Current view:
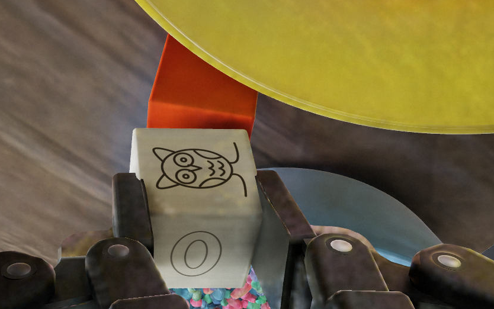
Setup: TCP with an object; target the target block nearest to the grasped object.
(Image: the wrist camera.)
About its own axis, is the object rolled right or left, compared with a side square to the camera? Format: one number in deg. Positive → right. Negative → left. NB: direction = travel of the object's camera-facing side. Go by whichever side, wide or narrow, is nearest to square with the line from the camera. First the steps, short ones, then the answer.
Across its leading end, its midline runs from (129, 167) to (237, 168)
Square to the camera, that would run from (129, 175) to (238, 160)
So it's rolled about 12° right
Answer: 12
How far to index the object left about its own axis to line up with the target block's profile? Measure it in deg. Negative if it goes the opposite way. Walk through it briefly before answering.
Across its leading end, its midline runs from (129, 167) to (237, 168)
Matched to the target block, that would run from (129, 168) to (237, 167)
So it's rolled about 1° right
Answer: 1
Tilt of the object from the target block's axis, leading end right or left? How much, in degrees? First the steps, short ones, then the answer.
Leading end at (183, 167)
20 mm back along its center line: (191, 224)
If it were straight, that would be at (172, 221)
The difference has a component of 19.1 px right
At about 3.97 px/mm, that's 19.1 / 3.97 = 4.8 mm
Its tail end leans asin(4.8 / 20) = 14° that way, so its leading end points left
Answer: left, 14°
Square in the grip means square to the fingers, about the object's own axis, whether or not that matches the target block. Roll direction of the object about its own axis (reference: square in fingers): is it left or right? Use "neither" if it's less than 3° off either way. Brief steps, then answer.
Across its leading end, its midline runs from (129, 167) to (237, 168)
Square in the fingers, that would run from (129, 167) to (237, 167)
So it's rolled about 1° right
Answer: neither
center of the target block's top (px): (195, 149)
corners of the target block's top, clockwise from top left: (147, 101), (255, 117), (239, 193), (142, 177)
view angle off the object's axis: 46°
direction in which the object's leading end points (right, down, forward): [-0.05, -0.75, 0.66]
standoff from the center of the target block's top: 8.0 mm
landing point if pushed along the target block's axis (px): (187, 148)
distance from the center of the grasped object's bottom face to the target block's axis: 2.2 mm
